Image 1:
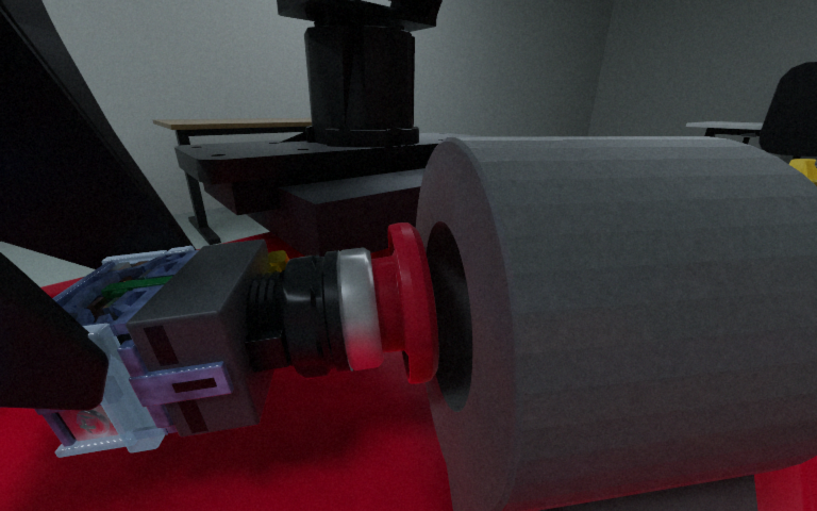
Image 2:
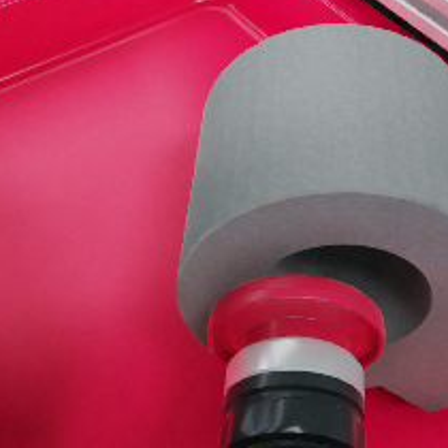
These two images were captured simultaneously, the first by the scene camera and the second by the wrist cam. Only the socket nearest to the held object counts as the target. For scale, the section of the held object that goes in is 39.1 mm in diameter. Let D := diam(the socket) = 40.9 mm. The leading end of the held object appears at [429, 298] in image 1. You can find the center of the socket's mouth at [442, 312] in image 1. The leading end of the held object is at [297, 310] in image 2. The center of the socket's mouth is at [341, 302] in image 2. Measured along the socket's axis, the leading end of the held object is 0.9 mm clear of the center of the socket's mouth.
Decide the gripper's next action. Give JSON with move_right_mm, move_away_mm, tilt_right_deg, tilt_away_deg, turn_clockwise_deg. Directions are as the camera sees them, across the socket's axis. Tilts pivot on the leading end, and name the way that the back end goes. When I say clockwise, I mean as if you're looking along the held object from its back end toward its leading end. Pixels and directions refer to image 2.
{"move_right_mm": 10.0, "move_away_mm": -1.7, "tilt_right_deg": 1, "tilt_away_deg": -5, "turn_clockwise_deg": 0}
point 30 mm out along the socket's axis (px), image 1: [304, 323]
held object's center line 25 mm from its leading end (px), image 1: [328, 311]
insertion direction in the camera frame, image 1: [0.99, -0.05, 0.15]
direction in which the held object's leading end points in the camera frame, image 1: [0.99, -0.12, 0.10]
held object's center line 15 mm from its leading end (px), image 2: [295, 375]
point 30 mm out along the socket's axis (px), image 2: [345, 435]
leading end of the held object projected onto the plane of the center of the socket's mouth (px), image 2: [297, 307]
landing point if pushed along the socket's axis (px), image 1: [432, 297]
